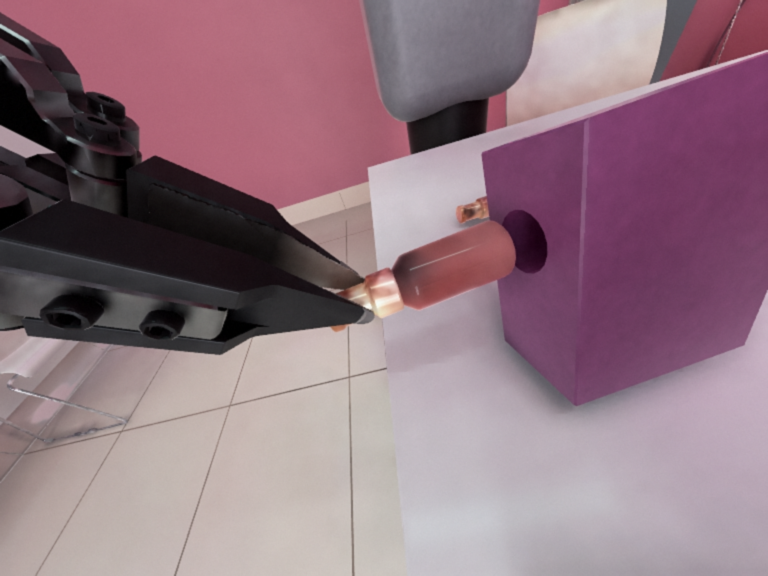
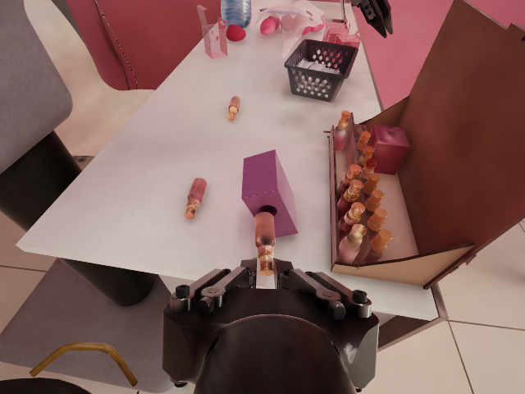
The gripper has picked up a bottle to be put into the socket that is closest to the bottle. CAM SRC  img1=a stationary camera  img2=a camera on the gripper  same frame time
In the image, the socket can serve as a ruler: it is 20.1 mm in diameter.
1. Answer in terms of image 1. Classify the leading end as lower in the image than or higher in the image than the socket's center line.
higher

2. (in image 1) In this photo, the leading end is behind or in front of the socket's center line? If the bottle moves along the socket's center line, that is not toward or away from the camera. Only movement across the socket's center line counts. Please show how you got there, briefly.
Image 1: leading end at (498, 247), socket at (521, 242)
Image 2: leading end at (264, 216), socket at (267, 211)
Let g be the gap along the axis, d the offset away from image 1's camera, and s the offset downward in image 1
s ≈ -1.1 mm
In image 1 it looks 6.2 mm out along the axis: 0.84 g + 0.54 d = 6.2
In image 2 it looks -3.4 mm across the axis (right is positive): -0.74 d + 0.67 s = -3.4
Solving: g = 5.1 mm, d = 3.6 mm
Final answer: behind

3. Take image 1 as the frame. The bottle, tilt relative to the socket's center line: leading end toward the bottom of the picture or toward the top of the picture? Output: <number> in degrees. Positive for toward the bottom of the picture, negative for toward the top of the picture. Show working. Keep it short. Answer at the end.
Leading end at (498, 247)
30 mm back along its center line: (412, 280)
If it were straight, that would be at (411, 278)
The difference has a component of 2.4 px toward the bottom of the picture
At about 3.11 px/mm, that's 2.4 / 3.11 = 0.8 mm
Its rear end leans asin(0.8 / 30) = 2° that way, so its leading end points toward the top of the picture
Final answer: -2
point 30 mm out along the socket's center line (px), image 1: (429, 275)
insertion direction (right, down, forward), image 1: [0.94, -0.34, 0.00]
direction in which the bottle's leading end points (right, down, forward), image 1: [0.93, -0.36, 0.01]
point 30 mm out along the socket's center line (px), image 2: (268, 237)
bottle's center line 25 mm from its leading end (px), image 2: (265, 238)
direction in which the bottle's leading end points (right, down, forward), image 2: [-0.03, -0.77, 0.64]
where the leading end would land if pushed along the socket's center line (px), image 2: (264, 212)
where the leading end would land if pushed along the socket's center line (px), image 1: (513, 241)

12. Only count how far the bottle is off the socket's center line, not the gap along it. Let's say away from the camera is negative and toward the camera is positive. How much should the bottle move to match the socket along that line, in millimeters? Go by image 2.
+1.7 mm

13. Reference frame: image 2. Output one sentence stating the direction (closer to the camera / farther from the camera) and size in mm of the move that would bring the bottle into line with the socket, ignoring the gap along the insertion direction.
Move it 1.7 mm closer to the camera.
